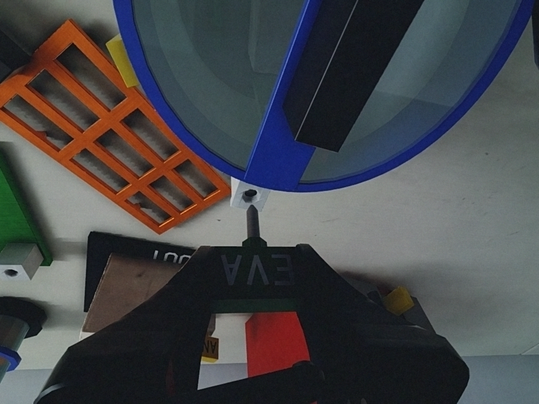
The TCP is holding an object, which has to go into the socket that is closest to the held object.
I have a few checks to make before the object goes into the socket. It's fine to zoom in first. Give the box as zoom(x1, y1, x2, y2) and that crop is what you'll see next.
zoom(200, 170, 300, 270)
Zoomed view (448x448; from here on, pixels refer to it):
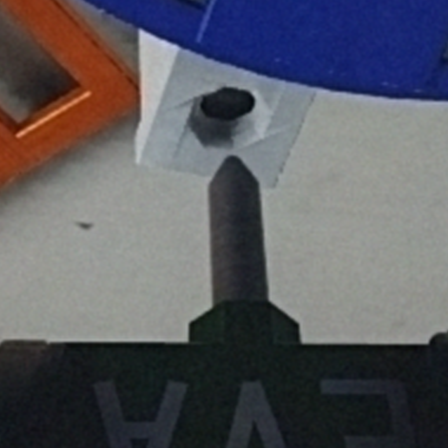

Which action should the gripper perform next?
It's lined up and straight, so slide it straight in.

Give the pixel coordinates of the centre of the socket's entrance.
(230, 117)

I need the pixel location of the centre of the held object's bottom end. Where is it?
(232, 160)

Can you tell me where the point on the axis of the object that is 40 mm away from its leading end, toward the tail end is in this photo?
(248, 442)

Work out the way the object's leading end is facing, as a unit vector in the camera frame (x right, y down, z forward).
[-0.08, -0.64, 0.76]

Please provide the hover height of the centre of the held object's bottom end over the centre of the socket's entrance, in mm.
7 mm

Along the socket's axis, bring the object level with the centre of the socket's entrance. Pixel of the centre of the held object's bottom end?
(228, 120)
